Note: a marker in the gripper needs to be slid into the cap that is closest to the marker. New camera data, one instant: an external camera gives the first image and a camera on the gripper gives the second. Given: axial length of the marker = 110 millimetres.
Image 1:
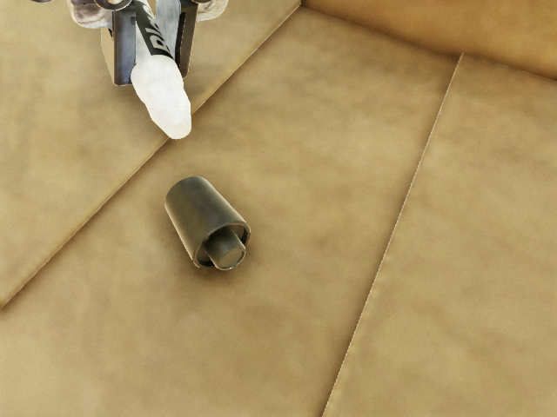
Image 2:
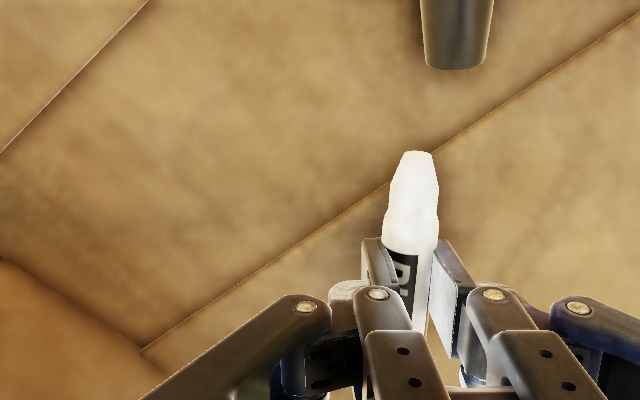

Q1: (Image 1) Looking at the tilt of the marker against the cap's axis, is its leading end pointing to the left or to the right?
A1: left
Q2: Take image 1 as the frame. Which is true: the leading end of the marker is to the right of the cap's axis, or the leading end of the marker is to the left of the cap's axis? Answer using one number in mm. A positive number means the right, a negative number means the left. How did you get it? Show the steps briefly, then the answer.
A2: Leading end at [179, 131], cap at [186, 195]
Gap along the axis ≈ 26.1 mm
Pushed straight in, it lands at [217, 179]
Its miss has a component of 33.8 px to the right
Scale that way ≈ 3.23 px/mm
Offset = 33.8 / 3.23 = 10.5 mm
Final answer: 10.5
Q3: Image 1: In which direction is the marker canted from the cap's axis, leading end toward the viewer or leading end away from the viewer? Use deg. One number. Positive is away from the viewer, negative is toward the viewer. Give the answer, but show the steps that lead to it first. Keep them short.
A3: Leading end at [179, 131]
50 mm back along its center line: [137, 35]
If it were straight, that would be at [121, 55]
The difference has a component of 9.2 px toward the viewer
At about 2.26 px/mm, that's 9.2 / 2.26 = 4.1 mm
Its rear end leans asin(4.1 / 50) = 5° that way, so its leading end points away from the viewer
Final answer: 5
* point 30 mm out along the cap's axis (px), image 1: [146, 137]
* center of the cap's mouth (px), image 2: [454, 60]
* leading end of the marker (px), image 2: [417, 154]
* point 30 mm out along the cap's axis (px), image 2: [451, 159]
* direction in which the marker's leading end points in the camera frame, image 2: [0.02, -0.92, -0.40]
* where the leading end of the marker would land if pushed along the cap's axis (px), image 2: [416, 67]
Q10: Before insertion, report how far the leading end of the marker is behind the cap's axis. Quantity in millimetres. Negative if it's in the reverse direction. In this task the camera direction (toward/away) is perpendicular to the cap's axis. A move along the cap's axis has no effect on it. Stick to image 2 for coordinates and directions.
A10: -4.5
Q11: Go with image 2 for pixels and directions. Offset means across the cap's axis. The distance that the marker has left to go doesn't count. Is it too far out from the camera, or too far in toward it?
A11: Too far in toward the camera, 4.5 mm.
